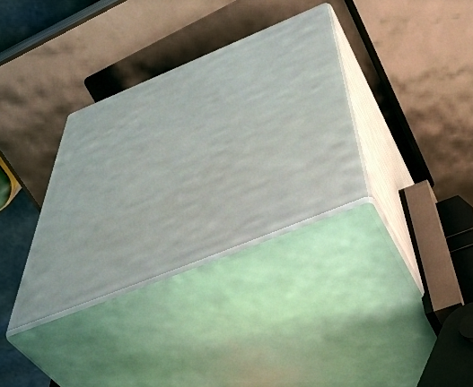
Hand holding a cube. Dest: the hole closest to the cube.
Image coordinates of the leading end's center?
(258, 166)
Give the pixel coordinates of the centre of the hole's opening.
(269, 138)
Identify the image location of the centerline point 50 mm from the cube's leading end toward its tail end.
(261, 308)
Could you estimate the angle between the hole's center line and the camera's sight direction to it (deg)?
18°
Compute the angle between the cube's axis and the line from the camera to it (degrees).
38°
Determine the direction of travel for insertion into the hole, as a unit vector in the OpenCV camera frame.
[-0.14, -0.36, 0.92]
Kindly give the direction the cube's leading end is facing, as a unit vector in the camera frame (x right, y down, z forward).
[-0.07, -0.64, 0.77]
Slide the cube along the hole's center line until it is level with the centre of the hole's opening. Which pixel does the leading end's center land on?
(253, 143)
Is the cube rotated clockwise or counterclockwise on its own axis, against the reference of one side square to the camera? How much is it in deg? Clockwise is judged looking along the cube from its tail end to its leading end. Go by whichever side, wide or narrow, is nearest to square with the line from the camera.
Counterclockwise, 25°
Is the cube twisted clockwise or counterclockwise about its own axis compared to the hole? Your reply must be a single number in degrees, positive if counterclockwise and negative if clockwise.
0
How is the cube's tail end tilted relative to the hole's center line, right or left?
Left
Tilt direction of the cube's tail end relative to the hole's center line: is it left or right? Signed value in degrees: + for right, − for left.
-8
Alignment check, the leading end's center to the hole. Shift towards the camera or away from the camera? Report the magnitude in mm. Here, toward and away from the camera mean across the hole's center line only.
Towards, 0.5 mm
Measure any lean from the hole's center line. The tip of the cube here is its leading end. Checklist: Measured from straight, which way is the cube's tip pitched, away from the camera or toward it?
The tip is pitched 17° toward the camera.
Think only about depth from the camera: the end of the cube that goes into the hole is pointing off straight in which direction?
Toward the camera
